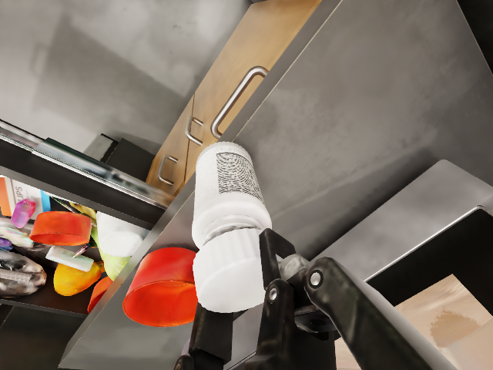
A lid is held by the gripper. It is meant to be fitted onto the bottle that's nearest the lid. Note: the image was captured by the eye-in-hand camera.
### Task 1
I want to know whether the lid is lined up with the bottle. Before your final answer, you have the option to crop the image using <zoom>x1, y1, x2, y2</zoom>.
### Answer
<zoom>180, 210, 300, 330</zoom>
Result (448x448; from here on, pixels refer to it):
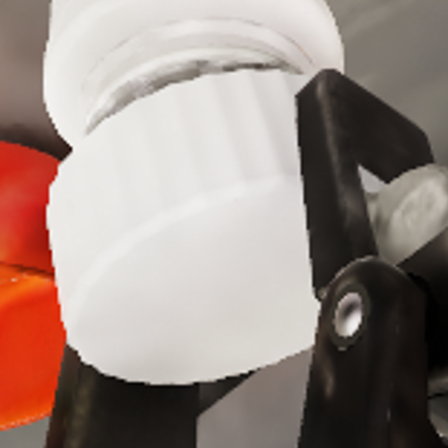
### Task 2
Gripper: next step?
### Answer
Swing the lid's rear end 7° to the left and 3° toward the viewer, pivoting on its leading end. Shift the lid 0.6 mm to the left. Then push it straight on.
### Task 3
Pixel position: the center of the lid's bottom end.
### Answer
[212, 182]
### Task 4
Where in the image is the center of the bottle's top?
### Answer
[204, 151]
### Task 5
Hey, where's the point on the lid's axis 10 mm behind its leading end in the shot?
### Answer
[228, 237]
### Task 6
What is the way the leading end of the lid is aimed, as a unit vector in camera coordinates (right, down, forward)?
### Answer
[-0.27, -0.59, 0.76]
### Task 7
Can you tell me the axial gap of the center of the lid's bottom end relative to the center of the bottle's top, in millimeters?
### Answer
6.0 mm
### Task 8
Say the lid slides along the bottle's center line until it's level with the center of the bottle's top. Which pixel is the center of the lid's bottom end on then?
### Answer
[208, 152]
